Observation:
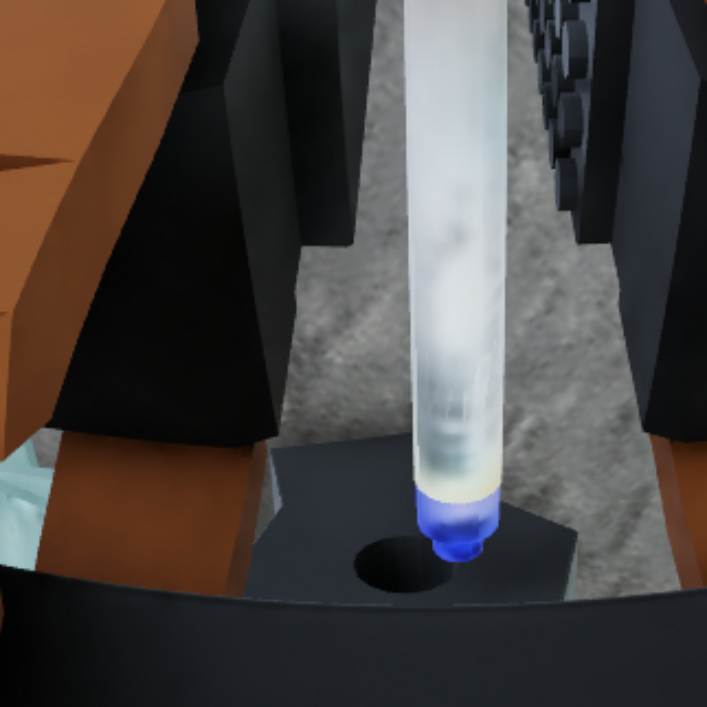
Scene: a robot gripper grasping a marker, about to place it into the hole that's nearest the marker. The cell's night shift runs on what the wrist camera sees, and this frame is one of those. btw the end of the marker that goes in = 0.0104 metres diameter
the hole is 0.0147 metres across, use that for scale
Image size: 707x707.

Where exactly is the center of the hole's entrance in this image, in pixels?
[405, 563]

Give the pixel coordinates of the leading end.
[458, 546]

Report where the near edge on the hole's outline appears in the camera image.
[405, 593]

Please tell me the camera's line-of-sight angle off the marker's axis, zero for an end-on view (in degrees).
46°

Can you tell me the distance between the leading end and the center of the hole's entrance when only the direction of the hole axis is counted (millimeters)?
9 mm

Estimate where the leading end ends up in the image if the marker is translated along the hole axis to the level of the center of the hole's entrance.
[458, 595]

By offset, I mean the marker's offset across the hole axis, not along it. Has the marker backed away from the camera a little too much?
No

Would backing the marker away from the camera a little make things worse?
No

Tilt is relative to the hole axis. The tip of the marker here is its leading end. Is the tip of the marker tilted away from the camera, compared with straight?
Yes

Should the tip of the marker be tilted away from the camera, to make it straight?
No
